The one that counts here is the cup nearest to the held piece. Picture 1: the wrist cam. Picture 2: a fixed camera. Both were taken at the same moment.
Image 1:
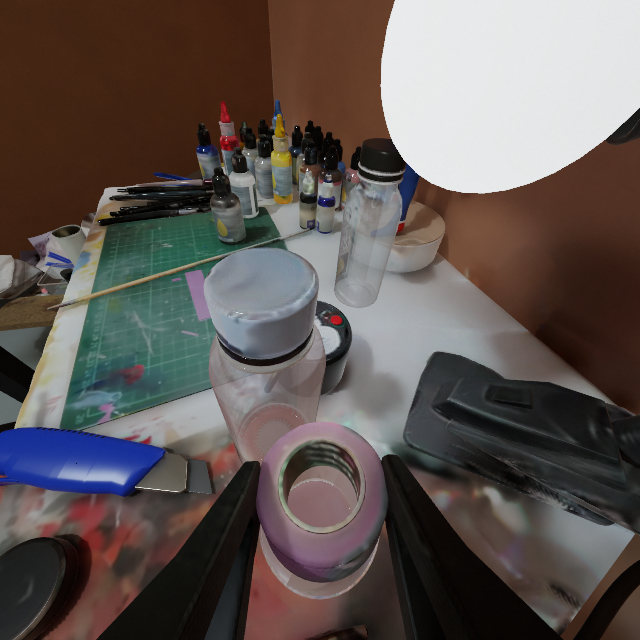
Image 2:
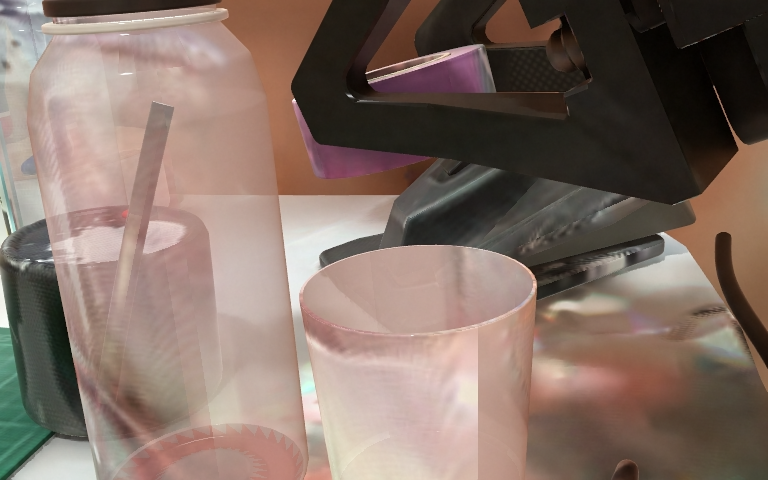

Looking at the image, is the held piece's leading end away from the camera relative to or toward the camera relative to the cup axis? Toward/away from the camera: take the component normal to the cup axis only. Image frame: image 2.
toward
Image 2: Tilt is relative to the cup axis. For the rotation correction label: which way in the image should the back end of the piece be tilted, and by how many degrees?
Right, 12°
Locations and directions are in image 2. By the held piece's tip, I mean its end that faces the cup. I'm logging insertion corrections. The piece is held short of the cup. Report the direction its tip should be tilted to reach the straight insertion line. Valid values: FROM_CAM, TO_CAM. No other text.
FROM_CAM
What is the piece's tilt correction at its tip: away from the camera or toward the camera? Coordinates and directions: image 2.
The tip needs 4° away from the camera.
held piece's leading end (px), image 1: (322, 501)
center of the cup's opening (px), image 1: (320, 512)
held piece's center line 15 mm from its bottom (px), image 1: (321, 482)
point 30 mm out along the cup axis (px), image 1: (324, 501)
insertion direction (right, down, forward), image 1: [-0.05, 0.67, 0.74]
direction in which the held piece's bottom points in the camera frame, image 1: [0.02, 0.81, 0.59]
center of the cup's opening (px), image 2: (417, 284)
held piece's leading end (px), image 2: (408, 147)
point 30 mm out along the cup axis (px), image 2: (409, 158)
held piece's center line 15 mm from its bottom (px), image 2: (389, 81)
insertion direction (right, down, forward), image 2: [0.07, 0.94, 0.32]
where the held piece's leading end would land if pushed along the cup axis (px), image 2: (416, 285)
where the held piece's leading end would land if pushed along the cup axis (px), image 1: (318, 513)
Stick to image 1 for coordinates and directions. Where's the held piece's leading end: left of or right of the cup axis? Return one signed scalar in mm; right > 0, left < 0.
-0.9
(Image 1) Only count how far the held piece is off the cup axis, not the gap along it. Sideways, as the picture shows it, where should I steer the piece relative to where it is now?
Further right
